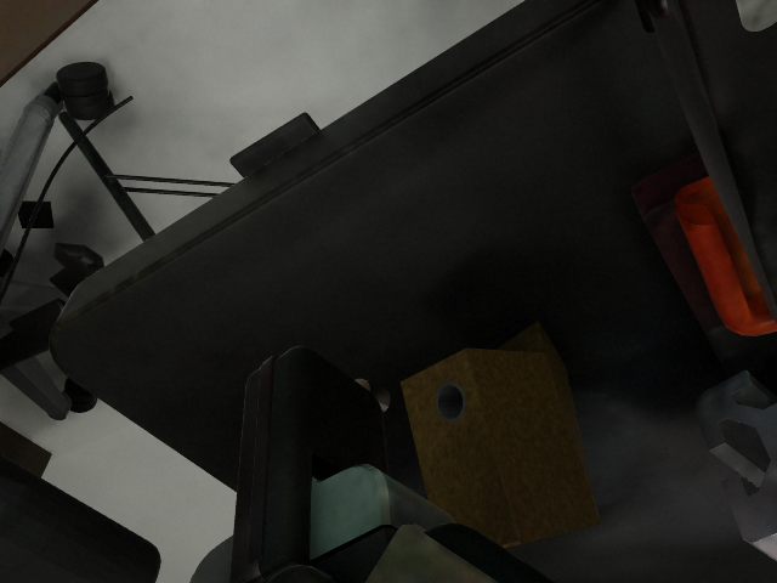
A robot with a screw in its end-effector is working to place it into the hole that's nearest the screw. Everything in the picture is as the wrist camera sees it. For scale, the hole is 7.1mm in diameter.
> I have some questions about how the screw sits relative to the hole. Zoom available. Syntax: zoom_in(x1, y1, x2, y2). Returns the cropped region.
zoom_in(320, 320, 480, 480)
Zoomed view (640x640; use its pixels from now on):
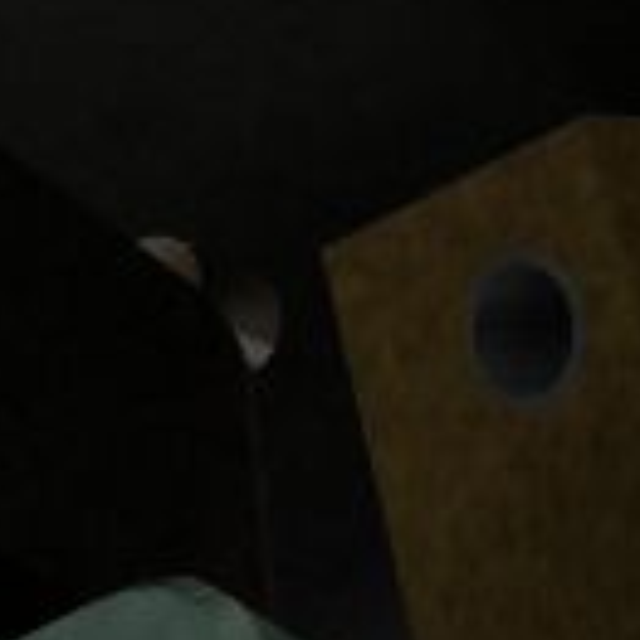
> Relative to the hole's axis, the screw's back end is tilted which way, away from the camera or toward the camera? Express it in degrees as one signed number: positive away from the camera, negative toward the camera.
-14
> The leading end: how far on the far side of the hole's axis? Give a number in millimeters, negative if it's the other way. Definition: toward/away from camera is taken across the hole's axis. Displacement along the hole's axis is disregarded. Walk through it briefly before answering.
Leading end at x=236, y=327, hole at x=522, y=329
Gap along the axis ≈ 20.8 mm
Pushed straight in, it lands at x=526, y=324
Its miss has a component of 3.9 px toward the camera
Scale that way ≈ 13.9 px/mm
Offset = 3.9 / 13.9 = 0.3 mm
Final answer: -0.3
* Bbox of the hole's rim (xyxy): [474, 263, 573, 397]
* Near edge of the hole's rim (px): x=573, y=329
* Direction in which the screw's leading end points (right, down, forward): [0.54, 0.34, 0.77]
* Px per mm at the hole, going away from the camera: 13.9
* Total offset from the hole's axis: 0.4 mm
